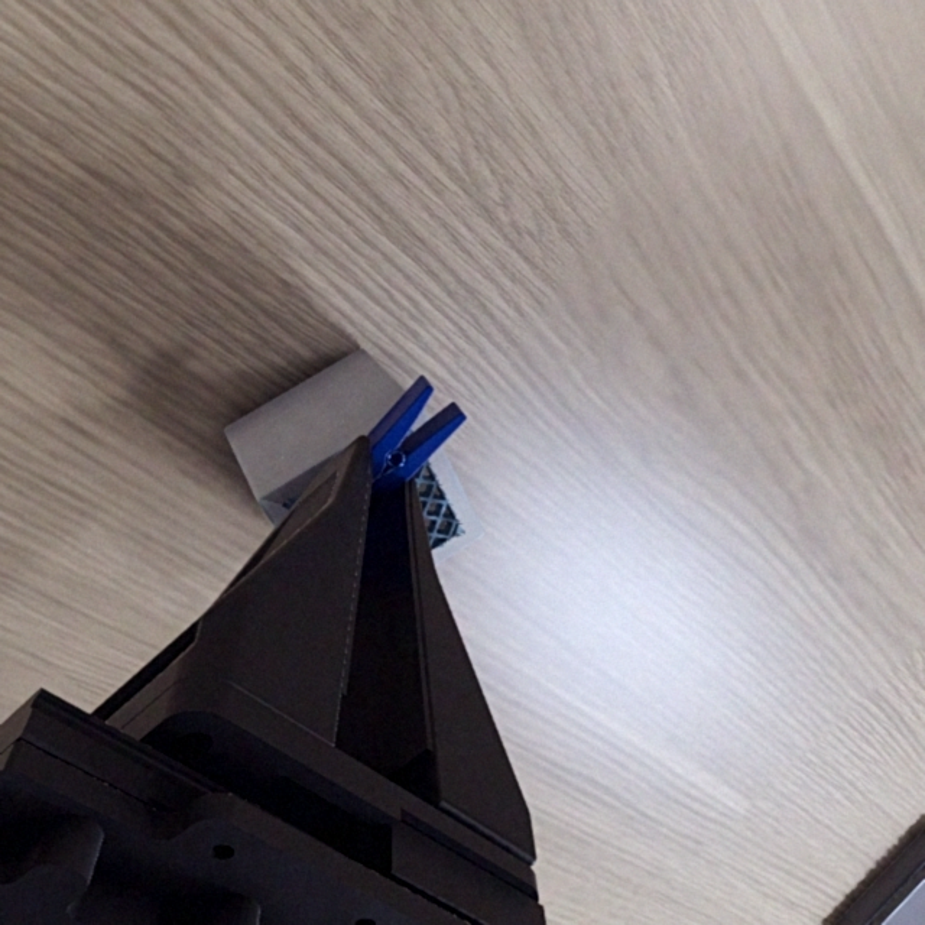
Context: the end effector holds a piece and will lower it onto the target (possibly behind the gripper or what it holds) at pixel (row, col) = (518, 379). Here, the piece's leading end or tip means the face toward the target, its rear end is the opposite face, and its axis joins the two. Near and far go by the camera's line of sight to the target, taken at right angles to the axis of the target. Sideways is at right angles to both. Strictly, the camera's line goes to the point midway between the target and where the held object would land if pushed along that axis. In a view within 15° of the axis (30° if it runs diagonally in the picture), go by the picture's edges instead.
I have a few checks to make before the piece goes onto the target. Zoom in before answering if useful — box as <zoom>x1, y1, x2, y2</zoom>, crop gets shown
<zoom>80, 170, 610, 700</zoom>
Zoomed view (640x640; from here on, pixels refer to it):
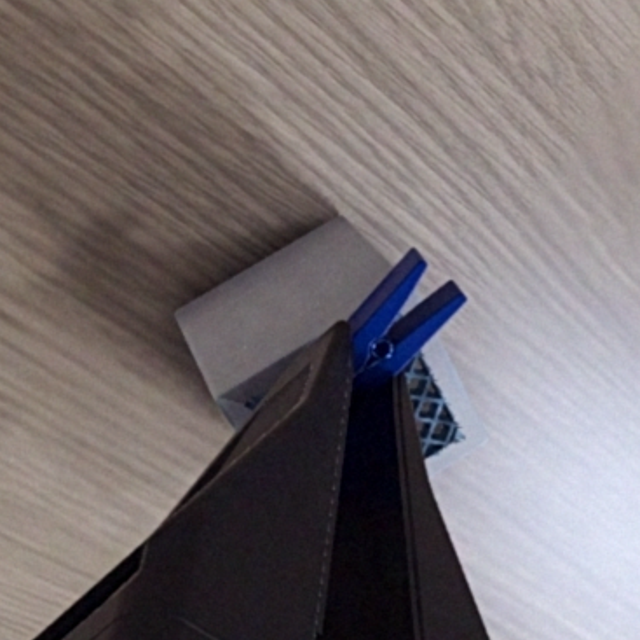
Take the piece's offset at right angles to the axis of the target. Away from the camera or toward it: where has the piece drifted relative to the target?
Toward it
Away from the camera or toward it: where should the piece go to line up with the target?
Away from it
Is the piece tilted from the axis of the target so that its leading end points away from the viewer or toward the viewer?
Away
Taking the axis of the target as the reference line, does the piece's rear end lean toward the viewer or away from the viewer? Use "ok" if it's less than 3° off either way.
Toward
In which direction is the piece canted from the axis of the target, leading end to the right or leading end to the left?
Right
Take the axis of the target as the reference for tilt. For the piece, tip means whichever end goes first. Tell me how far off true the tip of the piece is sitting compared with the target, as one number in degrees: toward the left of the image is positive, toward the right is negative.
-6.8°
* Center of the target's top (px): (361, 420)
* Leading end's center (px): (347, 362)
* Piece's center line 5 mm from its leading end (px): (351, 374)
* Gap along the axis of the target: 4 mm
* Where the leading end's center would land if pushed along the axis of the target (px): (339, 352)
